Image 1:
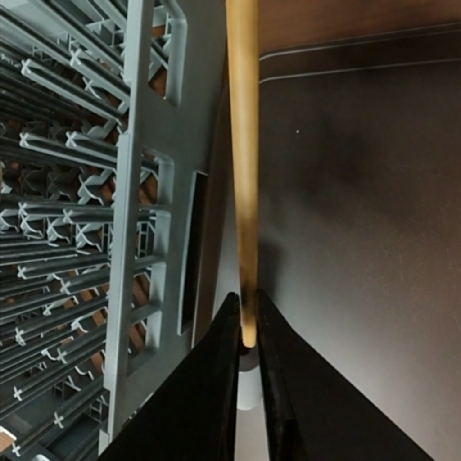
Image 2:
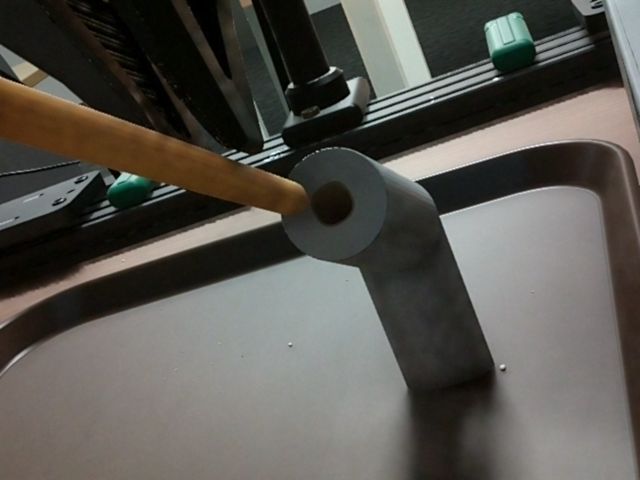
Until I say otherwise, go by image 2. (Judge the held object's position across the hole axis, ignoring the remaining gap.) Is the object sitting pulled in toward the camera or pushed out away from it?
Pushed out away from the camera, 5.0 mm.

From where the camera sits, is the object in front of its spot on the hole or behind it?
behind

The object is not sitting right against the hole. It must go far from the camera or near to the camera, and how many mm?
Near to the camera, by 5.0 mm.

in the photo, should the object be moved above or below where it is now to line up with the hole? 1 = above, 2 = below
1

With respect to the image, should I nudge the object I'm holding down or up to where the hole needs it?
up

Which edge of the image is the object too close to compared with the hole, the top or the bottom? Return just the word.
bottom
